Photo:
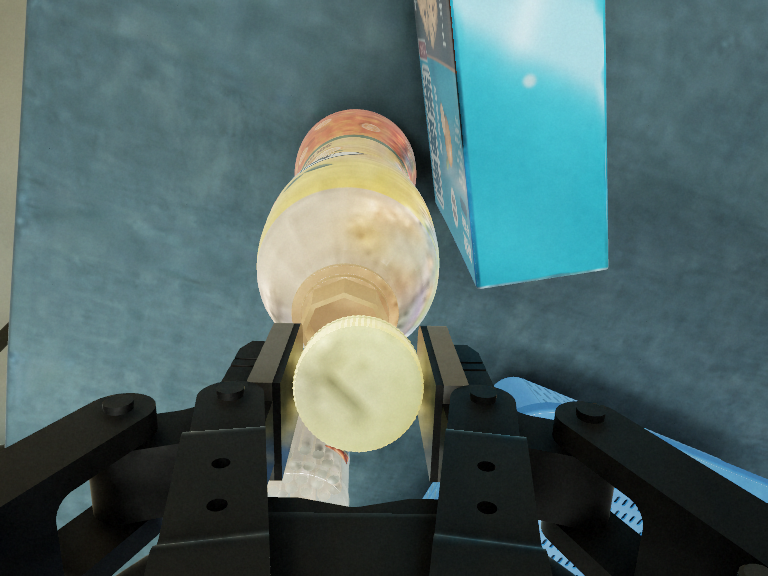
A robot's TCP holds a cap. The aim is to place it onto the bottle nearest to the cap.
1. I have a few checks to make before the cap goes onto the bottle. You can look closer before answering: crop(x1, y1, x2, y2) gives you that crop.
crop(220, 250, 480, 510)
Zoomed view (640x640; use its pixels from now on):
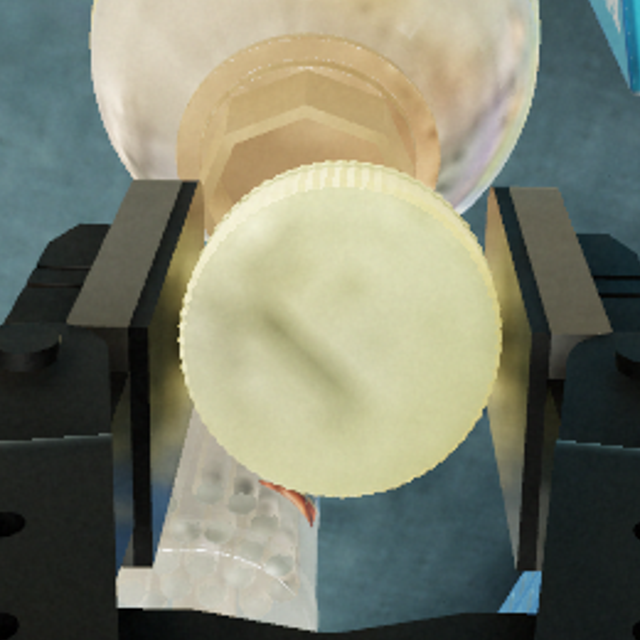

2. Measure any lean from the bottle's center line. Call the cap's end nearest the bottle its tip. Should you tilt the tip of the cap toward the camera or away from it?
toward

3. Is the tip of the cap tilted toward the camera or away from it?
away

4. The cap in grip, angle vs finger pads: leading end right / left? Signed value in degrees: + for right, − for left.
-1
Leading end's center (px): (343, 311)
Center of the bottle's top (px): (306, 207)
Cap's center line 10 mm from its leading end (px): (343, 333)
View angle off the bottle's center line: 28°
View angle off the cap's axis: 12°
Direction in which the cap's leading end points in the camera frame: [-0.04, -0.07, 1.00]
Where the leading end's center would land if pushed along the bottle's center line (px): (341, 207)
